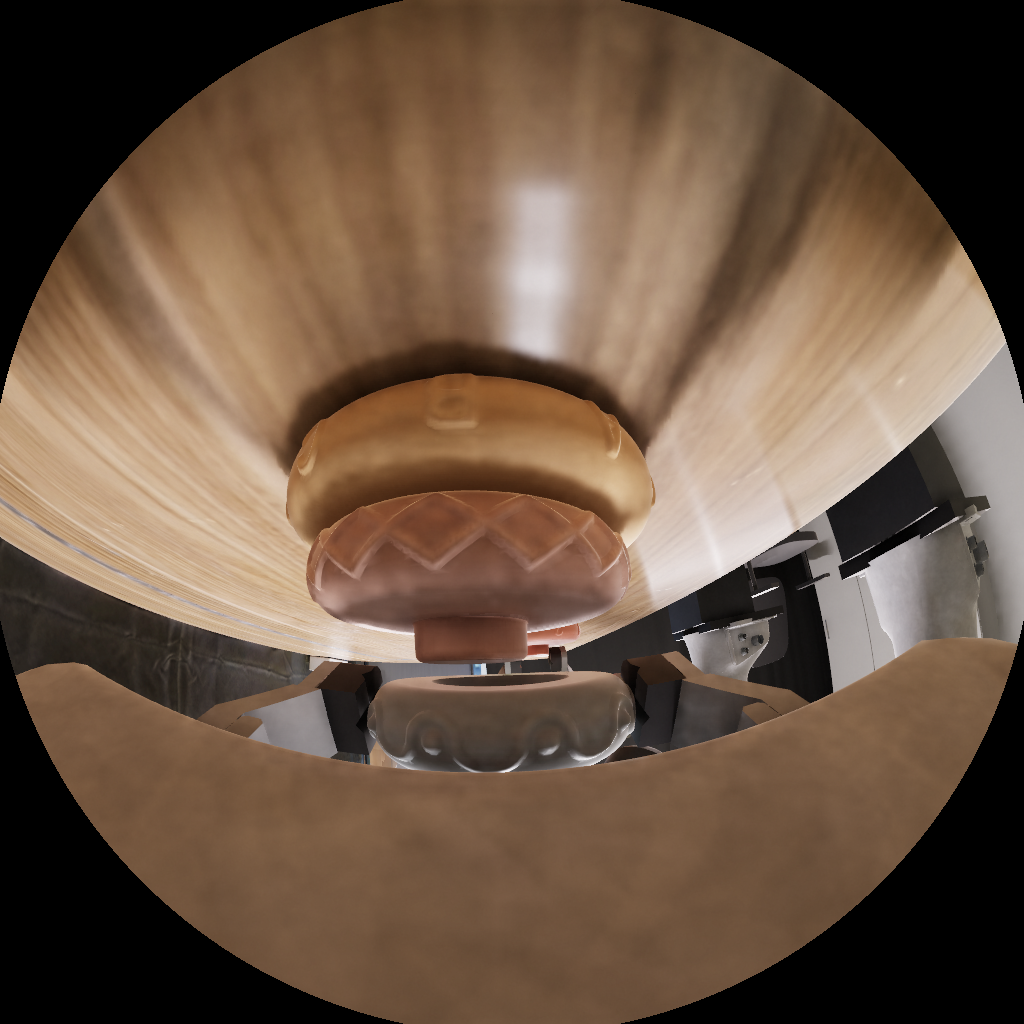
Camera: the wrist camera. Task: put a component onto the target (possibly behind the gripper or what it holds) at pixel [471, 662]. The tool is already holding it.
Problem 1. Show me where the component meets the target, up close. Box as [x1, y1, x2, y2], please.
[300, 500, 670, 870]
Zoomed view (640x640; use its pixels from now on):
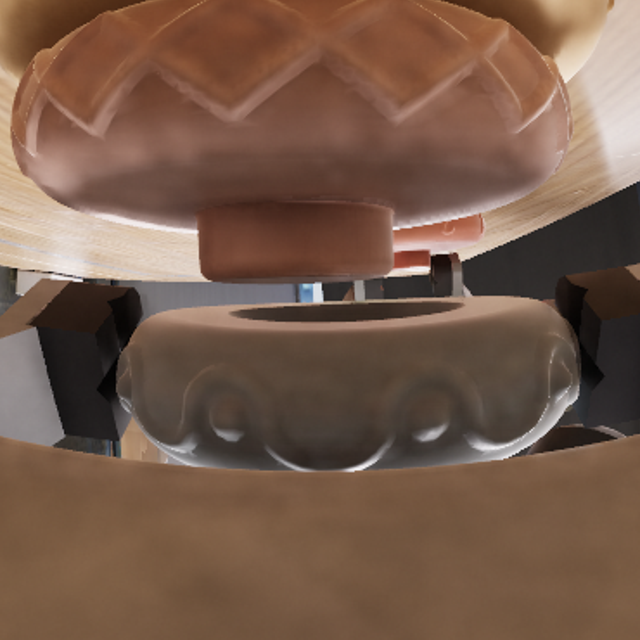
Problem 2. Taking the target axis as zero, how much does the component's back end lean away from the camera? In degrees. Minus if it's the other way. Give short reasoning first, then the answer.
Leading end at (346, 311)
20 mm back along its center line: (353, 447)
If it were straight, that would be at (355, 450)
The difference has a component of 2.2 px away from the camera
At about 1.6 px/mm, that's 2.2 / 1.6 = 1.4 mm
Its back end leans asin(1.4 / 20) = 4° that way, so its leading end points towards the camera
Final answer: 4
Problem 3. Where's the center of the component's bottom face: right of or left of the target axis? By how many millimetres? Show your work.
Leading end at (346, 311), target at (297, 281)
Gap along the axis ≈ 4.4 mm
Pushed straight on, it lands at (344, 280)
Its miss has a component of 47.5 px right
Scale that way ≈ 7.41 px/mm
Offset = 47.5 / 7.41 = 6.4 mm
Final answer: 6.4 mm right
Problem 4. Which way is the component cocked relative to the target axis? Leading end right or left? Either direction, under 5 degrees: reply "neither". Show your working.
Leading end at (346, 311)
20 mm back along its center line: (353, 447)
If it were straight, that would be at (355, 450)
The difference has a component of 1.6 px left
At about 7.41 px/mm, that's 1.6 / 7.41 = 0.2 mm
Its back end leans asin(0.2 / 20) = 1° that way, so its leading end points right
Final answer: neither
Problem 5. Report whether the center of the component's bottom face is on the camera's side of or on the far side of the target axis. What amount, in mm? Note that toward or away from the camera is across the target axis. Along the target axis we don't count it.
Can't tell exactly from this view: somewhere between 10.0 mm to the camera's side and 8.0 mm to the far side. I'd look again from closer, or from another side.
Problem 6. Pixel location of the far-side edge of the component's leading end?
(340, 299)
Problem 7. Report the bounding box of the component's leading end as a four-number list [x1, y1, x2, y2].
[140, 293, 551, 333]
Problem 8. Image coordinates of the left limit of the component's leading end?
(147, 309)
